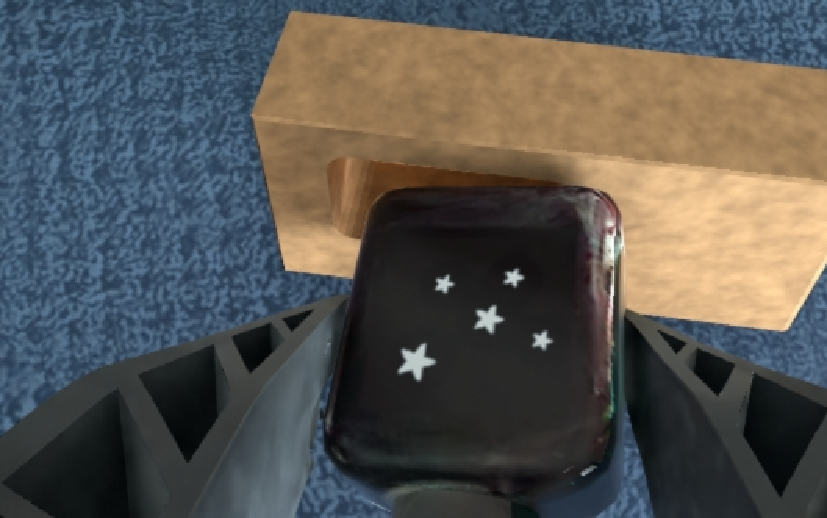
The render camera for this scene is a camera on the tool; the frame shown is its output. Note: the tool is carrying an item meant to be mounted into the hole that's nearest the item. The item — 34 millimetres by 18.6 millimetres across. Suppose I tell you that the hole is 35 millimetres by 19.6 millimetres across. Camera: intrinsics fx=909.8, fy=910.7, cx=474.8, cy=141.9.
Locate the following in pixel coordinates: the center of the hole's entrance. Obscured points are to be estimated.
(448, 211)
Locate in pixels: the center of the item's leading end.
(500, 220)
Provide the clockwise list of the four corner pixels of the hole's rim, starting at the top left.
(324, 154), (577, 183), (560, 264), (334, 236)
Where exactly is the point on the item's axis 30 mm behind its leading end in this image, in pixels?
(476, 437)
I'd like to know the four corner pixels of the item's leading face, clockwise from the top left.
(369, 185), (616, 182), (624, 254), (403, 253)
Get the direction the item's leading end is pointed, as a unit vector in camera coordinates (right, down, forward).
[0.11, -0.81, 0.58]
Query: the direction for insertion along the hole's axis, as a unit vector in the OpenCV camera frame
[0.12, -0.74, 0.66]
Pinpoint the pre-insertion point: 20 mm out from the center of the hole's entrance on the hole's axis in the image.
(427, 333)
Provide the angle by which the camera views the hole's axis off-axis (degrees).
53°
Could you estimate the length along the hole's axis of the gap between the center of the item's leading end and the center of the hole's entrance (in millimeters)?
4.0 mm
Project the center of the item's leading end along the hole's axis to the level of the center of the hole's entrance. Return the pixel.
(503, 198)
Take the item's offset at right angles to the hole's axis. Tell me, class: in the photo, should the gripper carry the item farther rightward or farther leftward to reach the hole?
It should carry it farther leftward.
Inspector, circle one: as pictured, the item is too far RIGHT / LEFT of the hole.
Right
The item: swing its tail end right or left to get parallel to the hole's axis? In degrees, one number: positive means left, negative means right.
1
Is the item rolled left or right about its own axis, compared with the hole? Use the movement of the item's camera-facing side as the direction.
left
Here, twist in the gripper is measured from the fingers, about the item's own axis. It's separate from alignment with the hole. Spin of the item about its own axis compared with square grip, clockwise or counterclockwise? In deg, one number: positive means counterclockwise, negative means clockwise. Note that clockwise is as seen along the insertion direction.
12
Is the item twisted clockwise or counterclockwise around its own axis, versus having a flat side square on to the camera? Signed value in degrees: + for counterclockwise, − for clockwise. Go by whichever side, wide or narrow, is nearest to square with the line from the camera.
13
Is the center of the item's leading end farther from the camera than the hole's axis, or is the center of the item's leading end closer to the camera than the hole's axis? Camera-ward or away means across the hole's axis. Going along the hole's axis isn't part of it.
closer
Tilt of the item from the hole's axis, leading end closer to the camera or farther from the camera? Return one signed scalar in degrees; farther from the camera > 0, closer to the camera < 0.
-6
